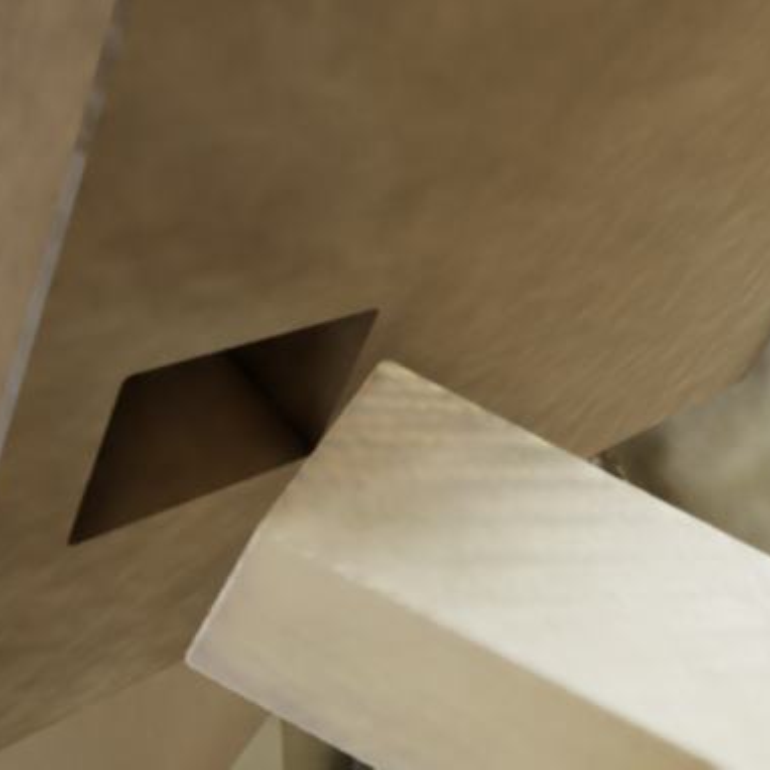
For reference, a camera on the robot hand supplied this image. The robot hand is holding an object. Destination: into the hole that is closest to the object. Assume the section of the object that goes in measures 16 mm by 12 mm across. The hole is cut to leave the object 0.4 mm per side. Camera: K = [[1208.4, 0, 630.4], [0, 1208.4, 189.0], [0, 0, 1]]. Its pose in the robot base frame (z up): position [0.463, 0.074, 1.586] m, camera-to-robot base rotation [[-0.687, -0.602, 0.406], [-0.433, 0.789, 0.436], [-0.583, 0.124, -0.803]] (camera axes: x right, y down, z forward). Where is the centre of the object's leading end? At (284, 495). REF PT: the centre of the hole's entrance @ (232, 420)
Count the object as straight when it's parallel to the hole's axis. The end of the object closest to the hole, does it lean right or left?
It leans left.
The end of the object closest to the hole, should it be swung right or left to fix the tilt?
It should be swung right.
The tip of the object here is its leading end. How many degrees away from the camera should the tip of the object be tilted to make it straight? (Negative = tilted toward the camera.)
18°
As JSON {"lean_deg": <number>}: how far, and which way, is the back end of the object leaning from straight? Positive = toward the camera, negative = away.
{"lean_deg": -18}
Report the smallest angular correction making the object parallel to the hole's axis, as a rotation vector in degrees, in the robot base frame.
[0, 27, 0]
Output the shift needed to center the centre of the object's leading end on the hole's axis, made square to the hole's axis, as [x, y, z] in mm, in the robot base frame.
[0.0, -0.4, -0.1]
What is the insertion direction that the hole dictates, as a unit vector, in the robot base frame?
[1.00, 0.00, 0.00]
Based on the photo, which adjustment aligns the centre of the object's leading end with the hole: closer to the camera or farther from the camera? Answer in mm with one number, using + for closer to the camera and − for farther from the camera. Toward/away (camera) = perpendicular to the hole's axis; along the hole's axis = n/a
0.2
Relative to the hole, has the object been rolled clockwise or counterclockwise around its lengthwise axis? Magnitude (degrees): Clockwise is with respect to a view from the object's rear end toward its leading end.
clockwise, 1°
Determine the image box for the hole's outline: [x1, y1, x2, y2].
[64, 306, 381, 548]
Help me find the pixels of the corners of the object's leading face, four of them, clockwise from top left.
(376, 348), (313, 478), (177, 664), (244, 517)
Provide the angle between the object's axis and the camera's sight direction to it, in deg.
84°
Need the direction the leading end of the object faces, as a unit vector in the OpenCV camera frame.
[-0.87, -0.48, -0.01]
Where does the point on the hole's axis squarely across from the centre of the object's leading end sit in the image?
(288, 489)
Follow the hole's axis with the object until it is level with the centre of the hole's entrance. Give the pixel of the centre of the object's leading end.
(228, 426)
